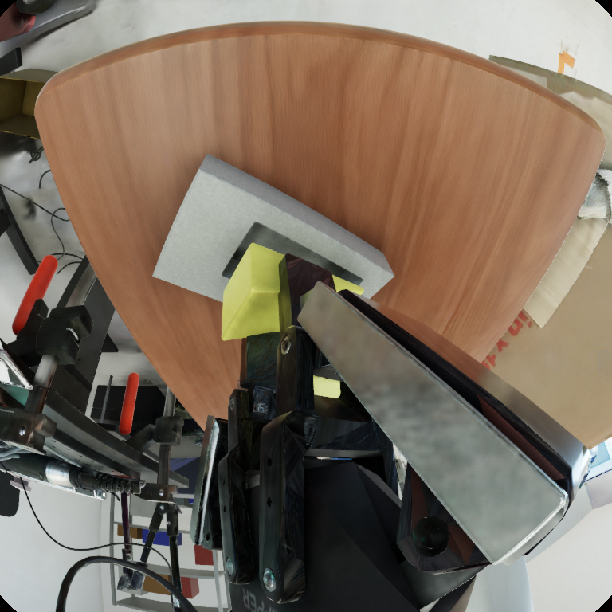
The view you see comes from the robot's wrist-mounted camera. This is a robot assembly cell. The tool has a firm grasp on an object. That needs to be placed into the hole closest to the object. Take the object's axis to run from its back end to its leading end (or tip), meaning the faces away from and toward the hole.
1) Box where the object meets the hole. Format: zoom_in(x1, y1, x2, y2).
zoom_in(180, 120, 450, 390)
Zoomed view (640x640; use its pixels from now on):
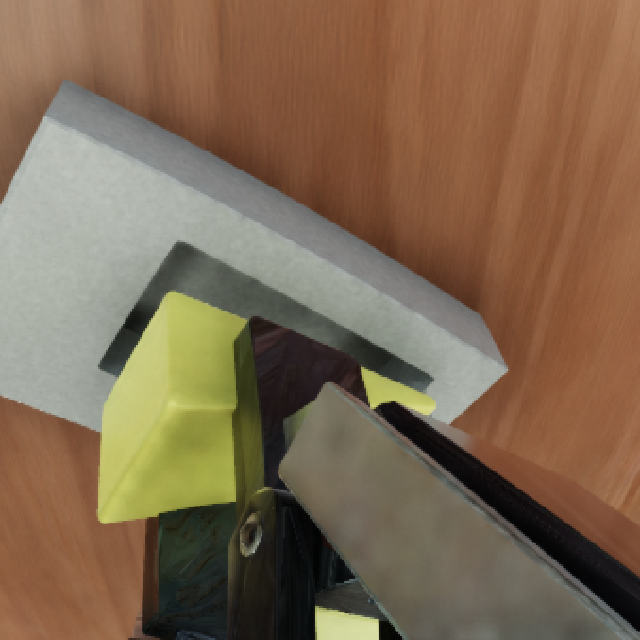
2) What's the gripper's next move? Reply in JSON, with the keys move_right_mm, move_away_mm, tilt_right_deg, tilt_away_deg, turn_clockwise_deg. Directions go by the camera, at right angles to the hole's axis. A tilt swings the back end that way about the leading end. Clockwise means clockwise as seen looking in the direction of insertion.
{"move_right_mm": 0.5, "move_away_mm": 0.7, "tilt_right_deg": -2, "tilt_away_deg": -2, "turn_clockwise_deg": 3}
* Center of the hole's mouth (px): [274, 370]
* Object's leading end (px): [276, 397]
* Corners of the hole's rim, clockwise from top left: [177, 239], [439, 375], [344, 466], [95, 368]
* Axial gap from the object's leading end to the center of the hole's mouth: 8.8 mm
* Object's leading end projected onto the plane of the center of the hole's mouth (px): [271, 367]
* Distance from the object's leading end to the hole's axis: 0.9 mm
